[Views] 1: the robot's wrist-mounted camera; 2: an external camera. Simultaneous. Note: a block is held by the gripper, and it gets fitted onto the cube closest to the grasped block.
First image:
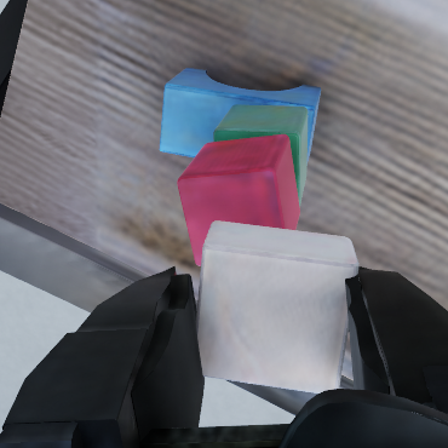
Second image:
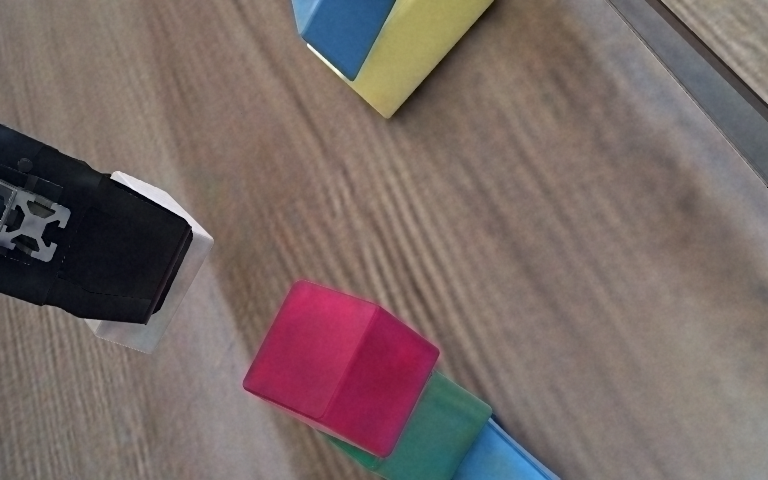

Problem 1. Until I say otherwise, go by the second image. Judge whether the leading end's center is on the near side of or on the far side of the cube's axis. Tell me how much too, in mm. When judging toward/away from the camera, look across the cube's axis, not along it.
18 mm to the far side
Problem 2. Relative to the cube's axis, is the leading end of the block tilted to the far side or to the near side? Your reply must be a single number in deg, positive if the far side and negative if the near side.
-8
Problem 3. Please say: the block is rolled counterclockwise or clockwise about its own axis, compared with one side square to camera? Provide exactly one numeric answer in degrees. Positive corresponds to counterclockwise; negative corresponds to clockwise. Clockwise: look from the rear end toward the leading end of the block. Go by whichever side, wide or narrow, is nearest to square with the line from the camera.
-15
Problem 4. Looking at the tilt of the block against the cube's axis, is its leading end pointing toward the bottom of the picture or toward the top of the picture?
up
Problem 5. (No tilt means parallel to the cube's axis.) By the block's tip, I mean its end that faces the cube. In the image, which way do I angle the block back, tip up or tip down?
Tip down
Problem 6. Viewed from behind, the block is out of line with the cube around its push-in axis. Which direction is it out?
Clockwise
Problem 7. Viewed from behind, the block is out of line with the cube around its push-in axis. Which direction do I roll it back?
Counterclockwise
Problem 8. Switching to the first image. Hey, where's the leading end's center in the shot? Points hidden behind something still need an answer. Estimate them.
(273, 288)
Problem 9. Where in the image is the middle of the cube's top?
(232, 221)
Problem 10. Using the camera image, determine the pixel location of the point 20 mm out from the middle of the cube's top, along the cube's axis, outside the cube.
(215, 257)
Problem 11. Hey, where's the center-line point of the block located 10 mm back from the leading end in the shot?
(272, 310)
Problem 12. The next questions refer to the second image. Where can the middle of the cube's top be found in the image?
(305, 346)
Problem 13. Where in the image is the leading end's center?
(161, 271)
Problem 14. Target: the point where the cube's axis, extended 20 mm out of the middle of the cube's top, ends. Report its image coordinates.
(251, 313)
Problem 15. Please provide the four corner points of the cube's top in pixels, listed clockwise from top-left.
(294, 274), (378, 304), (318, 424), (237, 386)
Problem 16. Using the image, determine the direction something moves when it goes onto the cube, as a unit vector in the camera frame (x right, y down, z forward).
[0.56, 0.42, 0.71]
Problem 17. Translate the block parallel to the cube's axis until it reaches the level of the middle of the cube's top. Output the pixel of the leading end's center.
(258, 327)
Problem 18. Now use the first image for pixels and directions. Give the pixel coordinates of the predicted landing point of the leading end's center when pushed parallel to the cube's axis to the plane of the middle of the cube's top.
(292, 216)
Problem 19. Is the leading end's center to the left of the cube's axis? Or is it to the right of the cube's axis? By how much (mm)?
16 mm right
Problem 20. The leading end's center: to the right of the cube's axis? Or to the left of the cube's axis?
right
